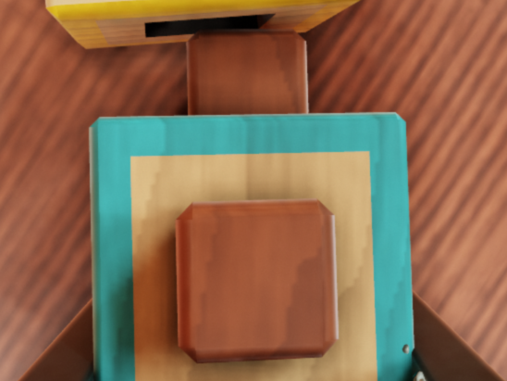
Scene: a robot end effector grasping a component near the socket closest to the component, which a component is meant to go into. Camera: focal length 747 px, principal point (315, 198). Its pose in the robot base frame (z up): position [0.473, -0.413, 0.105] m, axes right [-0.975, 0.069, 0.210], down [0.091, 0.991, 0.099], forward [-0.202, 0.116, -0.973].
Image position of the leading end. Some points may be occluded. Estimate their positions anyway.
(246, 40)
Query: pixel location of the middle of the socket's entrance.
(206, 26)
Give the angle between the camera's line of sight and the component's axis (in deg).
75.6
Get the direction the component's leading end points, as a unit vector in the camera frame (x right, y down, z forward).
[-0.03, -1.00, 0.04]
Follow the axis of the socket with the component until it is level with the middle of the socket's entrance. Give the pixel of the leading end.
(244, 26)
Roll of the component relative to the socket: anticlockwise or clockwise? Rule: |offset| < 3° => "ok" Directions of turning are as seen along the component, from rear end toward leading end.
anticlockwise
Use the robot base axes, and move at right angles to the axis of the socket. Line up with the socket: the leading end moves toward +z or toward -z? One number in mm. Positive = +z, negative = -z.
+2.3
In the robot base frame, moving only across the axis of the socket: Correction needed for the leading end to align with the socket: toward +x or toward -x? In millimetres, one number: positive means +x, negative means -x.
+4.6
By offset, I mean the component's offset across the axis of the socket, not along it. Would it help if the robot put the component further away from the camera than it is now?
No
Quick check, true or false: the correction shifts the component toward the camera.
True
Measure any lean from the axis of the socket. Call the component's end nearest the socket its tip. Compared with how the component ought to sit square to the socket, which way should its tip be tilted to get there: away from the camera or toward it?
Toward it
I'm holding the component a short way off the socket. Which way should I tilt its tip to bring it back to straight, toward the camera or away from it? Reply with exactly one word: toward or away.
toward
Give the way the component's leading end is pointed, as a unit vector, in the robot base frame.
[-0.07, -0.99, -0.15]
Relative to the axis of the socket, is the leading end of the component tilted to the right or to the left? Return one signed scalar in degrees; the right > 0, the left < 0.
+4.6
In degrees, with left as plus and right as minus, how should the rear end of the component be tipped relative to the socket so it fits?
-4.6°
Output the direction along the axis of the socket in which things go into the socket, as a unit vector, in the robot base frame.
[0.03, -1.00, 0.00]
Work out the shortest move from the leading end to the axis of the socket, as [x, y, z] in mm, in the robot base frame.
[4.6, 0.1, 2.3]
